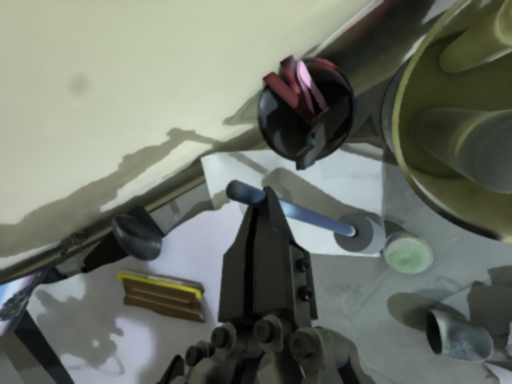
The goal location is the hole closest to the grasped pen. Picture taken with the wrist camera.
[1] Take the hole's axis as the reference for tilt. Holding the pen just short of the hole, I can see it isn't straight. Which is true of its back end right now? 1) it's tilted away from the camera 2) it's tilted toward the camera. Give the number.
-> 1

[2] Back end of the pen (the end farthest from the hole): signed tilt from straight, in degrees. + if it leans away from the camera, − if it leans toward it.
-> 4°

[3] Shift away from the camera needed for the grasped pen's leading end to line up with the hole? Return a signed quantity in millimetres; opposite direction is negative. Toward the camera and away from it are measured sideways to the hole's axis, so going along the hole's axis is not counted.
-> -0.1

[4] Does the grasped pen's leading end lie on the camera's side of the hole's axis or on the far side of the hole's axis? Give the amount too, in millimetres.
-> Far side, 0.1 mm

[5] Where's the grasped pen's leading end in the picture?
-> (350, 231)

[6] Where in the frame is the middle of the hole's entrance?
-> (352, 232)

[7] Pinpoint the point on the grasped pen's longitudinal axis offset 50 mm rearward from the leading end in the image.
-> (324, 222)

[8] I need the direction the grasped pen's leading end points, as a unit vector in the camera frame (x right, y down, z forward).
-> [0.62, 0.24, 0.75]

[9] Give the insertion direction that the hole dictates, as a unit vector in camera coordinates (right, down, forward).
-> [0.57, 0.23, 0.79]

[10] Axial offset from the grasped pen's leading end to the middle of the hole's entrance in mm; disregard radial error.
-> Hard to tell at this size: about 0 to 14 mm. A closer look would settle it.

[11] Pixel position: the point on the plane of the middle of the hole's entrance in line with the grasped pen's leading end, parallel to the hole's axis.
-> (352, 232)

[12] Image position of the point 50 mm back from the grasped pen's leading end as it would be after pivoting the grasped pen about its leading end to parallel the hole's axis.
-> (328, 223)

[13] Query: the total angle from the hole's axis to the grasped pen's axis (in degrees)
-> 4 degrees
